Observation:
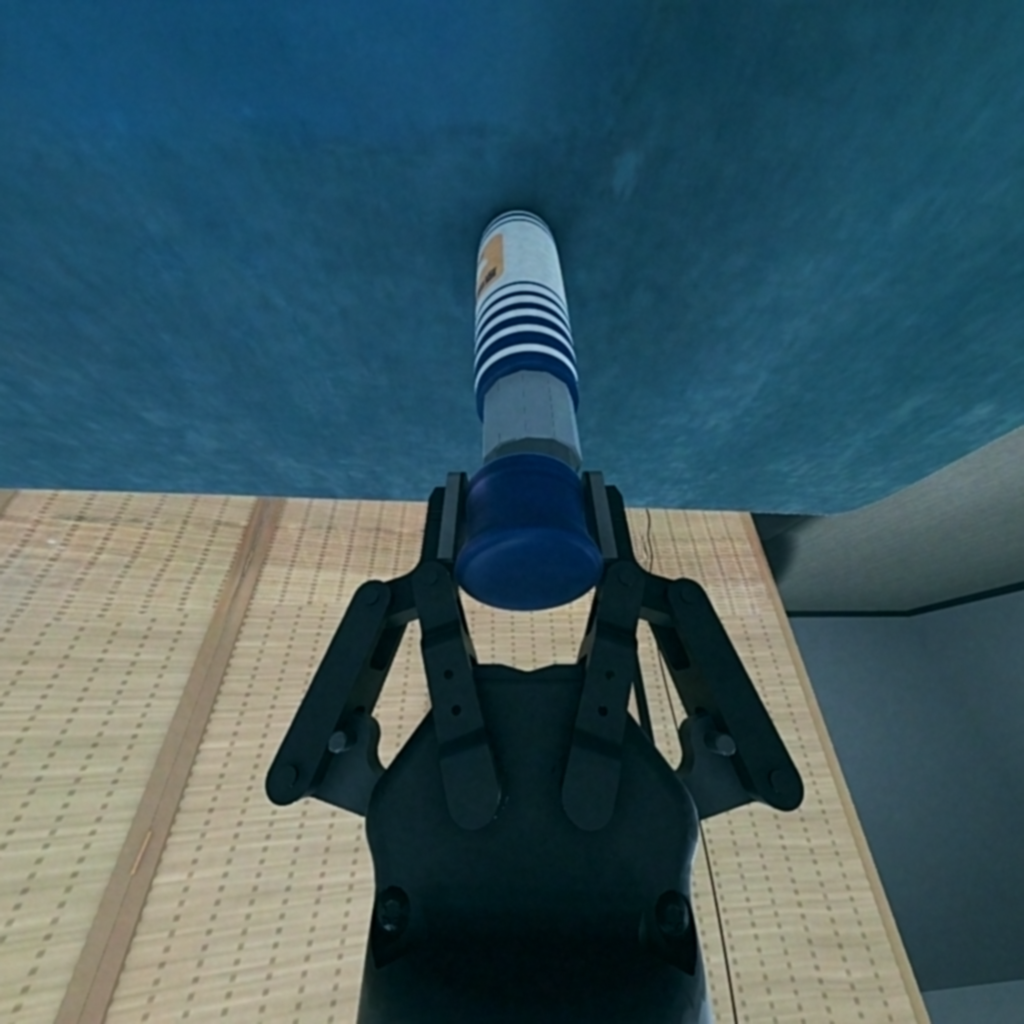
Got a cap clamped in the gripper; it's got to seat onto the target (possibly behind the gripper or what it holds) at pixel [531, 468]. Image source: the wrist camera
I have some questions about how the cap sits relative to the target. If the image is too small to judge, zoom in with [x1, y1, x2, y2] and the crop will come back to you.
[420, 400, 690, 670]
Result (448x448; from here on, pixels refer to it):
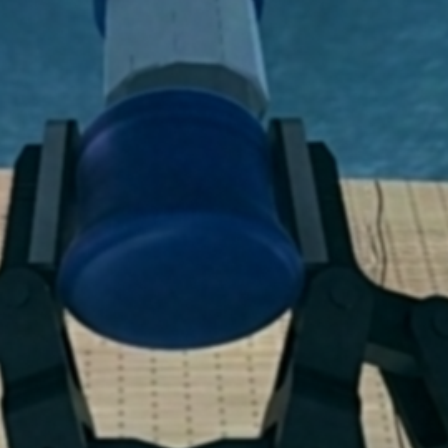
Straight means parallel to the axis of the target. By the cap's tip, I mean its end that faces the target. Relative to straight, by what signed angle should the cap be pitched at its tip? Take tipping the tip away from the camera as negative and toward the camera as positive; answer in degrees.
+11°
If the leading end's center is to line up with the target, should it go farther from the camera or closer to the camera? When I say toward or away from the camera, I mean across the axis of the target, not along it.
Closer
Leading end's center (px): [172, 163]
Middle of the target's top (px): [185, 113]
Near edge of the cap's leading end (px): [167, 88]
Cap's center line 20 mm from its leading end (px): [177, 229]
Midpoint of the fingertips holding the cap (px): [173, 153]
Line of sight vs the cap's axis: 47 deg
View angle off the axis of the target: 53 deg
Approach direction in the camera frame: [-0.03, -0.87, 0.50]
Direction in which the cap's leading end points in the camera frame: [-0.02, -0.75, 0.66]
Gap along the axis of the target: 11.6 mm
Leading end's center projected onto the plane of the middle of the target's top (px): [170, 124]
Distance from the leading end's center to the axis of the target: 5.6 mm
